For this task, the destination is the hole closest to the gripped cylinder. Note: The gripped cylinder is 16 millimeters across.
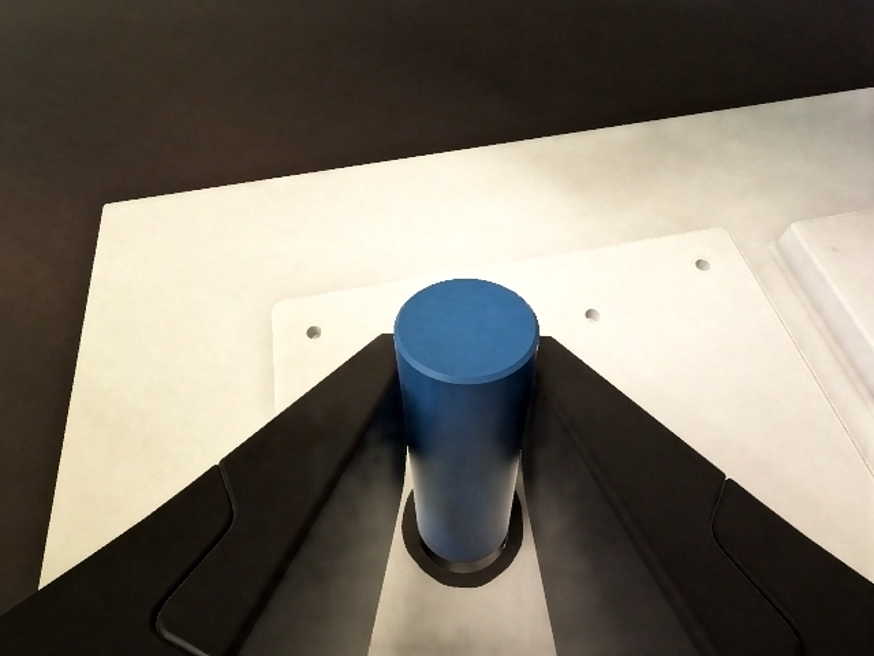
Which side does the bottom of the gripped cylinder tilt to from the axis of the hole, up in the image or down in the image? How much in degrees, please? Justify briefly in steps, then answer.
Bottom at (462, 517)
30 mm back along its center line: (464, 421)
If it were straight, that would be at (466, 473)
The difference has a component of 53.9 px up in the image
At about 7.45 px/mm, that's 53.9 / 7.45 = 7.2 mm
Its top leans asin(7.2 / 30) = 14° that way, so its bottom points down in the image
Final answer: 14° down
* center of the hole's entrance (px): (462, 521)
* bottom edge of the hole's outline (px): (463, 573)
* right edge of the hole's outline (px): (510, 521)
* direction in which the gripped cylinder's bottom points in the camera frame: [0.03, 0.69, 0.72]
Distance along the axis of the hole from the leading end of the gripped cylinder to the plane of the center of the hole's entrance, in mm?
Can't tell exactly when looking along the axis: about 0 to 9 mm. A side view would settle it.
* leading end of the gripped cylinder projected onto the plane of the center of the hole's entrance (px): (462, 520)
